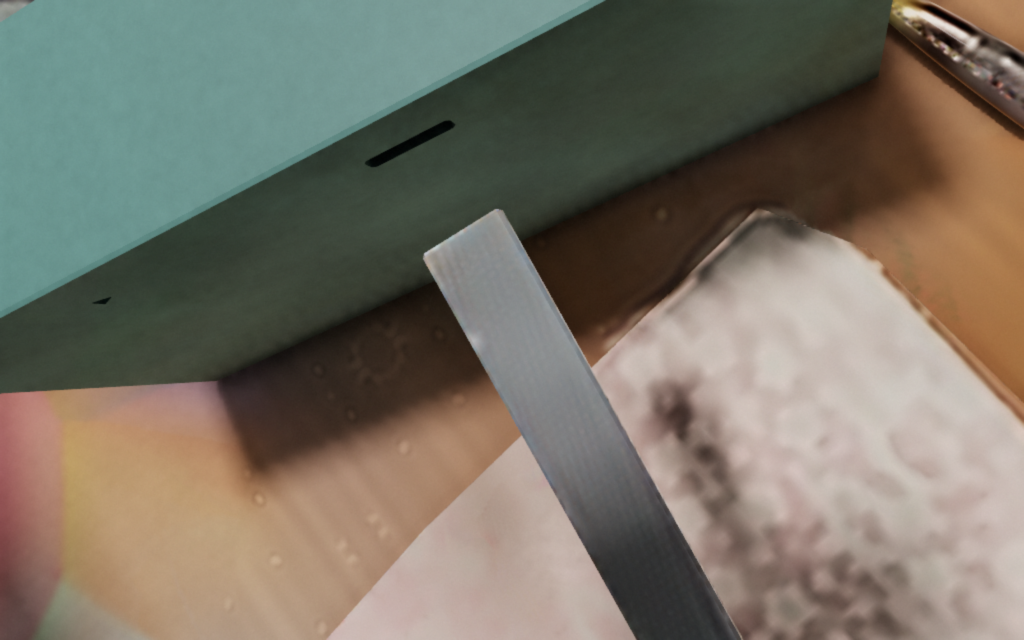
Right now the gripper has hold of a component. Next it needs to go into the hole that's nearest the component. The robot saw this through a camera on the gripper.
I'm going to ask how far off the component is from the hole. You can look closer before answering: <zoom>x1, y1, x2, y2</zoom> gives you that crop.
<zoom>230, 0, 820, 590</zoom>
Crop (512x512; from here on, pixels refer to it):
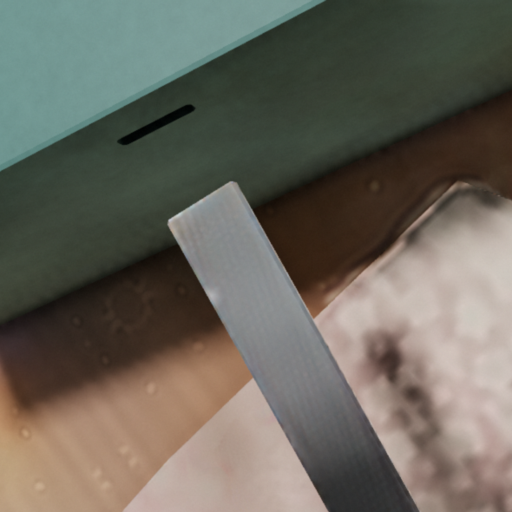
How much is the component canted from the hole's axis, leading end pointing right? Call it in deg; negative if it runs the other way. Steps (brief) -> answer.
Leading end at [199, 200]
30 mm back along its center line: [325, 423]
If it were straight, that would be at [293, 444]
The difference has a component of 38.5 px right
At about 8.73 px/mm, that's 38.5 / 8.73 = 4.4 mm
Its tail end leans asin(4.4 / 30) = 8° that way, so its leading end points left
Answer: -8
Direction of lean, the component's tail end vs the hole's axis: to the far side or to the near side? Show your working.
If it were straight, the component would be seen about 76° from end-on
It's seen about 84° from end-on
Its tail end leans 84 - 76 = 8° to the far side, so its leading end points to the near side
Answer: far side
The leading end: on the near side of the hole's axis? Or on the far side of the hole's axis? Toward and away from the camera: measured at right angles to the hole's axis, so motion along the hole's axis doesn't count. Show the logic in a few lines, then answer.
Leading end at [199, 200], hole at [156, 125]
Gap along the axis ≈ 11.7 mm
Pushed straight in, it lands at [165, 110]
Its miss has a component of 10.1 px to the near side
Scale that way ≈ 2.93 px/mm
Offset = 10.1 / 2.93 = 3.4 mm
Answer: near side
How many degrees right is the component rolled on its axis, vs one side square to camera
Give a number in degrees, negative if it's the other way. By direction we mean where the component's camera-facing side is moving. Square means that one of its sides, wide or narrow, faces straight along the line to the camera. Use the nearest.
-15
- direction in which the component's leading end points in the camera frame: [-0.49, -0.87, 0.00]
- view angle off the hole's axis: 70°
